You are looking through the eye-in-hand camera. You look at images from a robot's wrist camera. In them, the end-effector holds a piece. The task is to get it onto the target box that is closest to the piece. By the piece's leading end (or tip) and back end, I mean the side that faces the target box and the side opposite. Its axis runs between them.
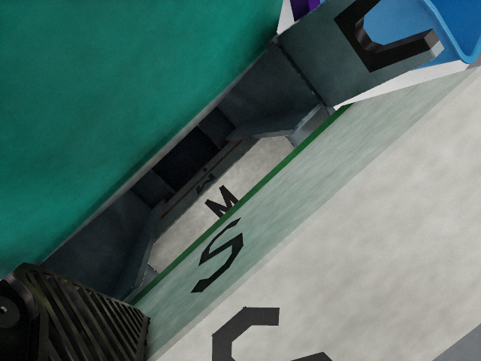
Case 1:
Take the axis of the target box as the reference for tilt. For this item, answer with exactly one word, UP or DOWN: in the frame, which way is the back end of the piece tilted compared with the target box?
DOWN

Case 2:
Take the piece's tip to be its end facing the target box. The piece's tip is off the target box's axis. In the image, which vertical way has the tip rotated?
Up

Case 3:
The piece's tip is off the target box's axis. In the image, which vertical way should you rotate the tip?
Down

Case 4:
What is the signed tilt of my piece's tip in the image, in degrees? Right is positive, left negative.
11°

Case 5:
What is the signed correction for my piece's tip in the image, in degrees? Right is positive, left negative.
-11°
